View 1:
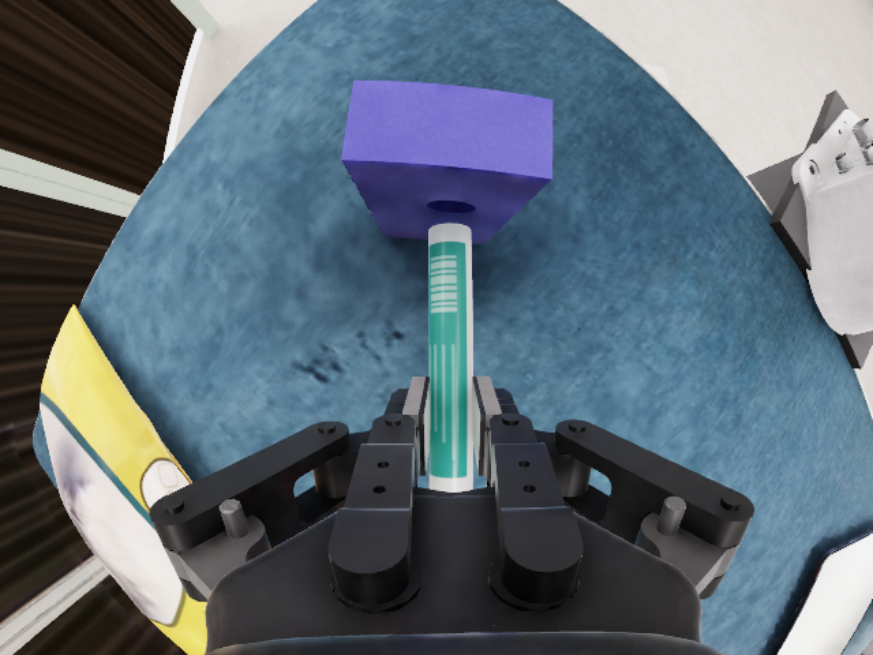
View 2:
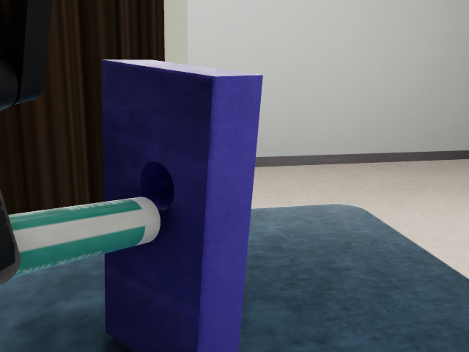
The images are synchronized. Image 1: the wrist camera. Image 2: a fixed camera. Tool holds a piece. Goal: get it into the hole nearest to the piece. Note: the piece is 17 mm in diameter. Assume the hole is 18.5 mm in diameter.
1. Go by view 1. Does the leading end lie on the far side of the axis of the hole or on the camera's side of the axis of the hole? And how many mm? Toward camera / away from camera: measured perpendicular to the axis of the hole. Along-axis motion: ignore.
Far side, 12 mm

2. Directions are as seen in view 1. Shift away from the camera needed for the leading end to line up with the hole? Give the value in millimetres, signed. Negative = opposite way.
-12

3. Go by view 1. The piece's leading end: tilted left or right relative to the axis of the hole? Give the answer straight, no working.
Left

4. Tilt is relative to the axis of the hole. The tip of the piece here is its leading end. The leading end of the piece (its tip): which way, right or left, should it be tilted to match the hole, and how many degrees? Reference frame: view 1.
Right, 4.8°

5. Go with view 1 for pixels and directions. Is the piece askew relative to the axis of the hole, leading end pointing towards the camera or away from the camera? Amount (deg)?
Away, 8.6 degrees

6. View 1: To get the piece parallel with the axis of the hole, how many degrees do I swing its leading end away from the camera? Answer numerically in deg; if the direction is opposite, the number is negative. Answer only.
-8.6
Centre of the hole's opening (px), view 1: (451, 206)
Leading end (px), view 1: (449, 230)
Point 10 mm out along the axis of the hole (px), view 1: (449, 232)
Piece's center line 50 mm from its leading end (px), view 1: (450, 356)
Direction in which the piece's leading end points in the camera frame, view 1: [0.00, -1.00, 0.10]
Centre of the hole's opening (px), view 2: (156, 186)
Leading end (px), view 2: (143, 219)
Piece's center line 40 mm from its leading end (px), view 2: (47, 238)
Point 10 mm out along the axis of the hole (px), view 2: (135, 191)
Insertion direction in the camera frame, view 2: [0.62, -0.19, 0.76]
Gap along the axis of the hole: 7 mm
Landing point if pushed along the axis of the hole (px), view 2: (157, 215)
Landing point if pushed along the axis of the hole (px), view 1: (451, 213)
